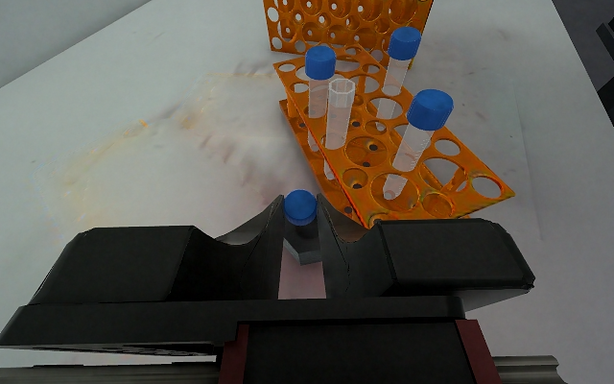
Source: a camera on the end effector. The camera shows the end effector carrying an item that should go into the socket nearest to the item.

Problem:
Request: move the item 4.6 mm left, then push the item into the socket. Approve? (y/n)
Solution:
No. That move goes the wrong way. Tilt the item's upper end 13° away from the camera, pivoting on its bottom. Shift the item 4.6 mm right. Then slide it straight in.
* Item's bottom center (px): (300, 209)
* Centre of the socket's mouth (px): (309, 225)
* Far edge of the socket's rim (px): (307, 212)
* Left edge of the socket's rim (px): (294, 227)
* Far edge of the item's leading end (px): (299, 194)
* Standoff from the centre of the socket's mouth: 25.2 mm
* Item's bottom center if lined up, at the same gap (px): (307, 208)
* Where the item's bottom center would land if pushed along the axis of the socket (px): (302, 225)
